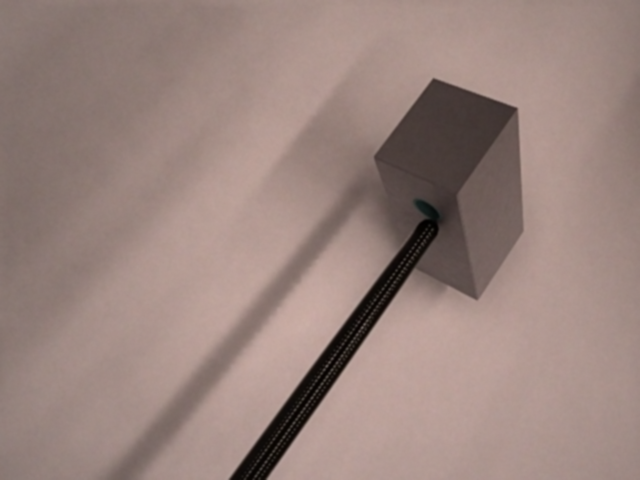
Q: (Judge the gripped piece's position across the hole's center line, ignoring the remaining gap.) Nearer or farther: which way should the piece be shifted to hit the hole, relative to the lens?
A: Nearer

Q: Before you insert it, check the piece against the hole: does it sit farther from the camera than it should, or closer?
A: Farther

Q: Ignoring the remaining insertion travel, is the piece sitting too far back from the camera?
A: Yes.

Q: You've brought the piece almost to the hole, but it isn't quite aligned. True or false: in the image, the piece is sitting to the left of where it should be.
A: False

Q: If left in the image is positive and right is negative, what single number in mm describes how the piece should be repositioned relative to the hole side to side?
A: +3 mm

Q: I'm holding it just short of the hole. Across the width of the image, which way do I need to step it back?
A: To the left.

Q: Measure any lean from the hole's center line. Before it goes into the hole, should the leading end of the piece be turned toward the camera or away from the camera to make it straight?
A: toward

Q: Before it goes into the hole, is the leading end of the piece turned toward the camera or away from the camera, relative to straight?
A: away

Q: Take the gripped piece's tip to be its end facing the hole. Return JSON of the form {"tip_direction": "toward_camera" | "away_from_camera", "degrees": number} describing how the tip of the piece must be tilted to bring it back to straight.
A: {"tip_direction": "toward_camera", "degrees": 4}
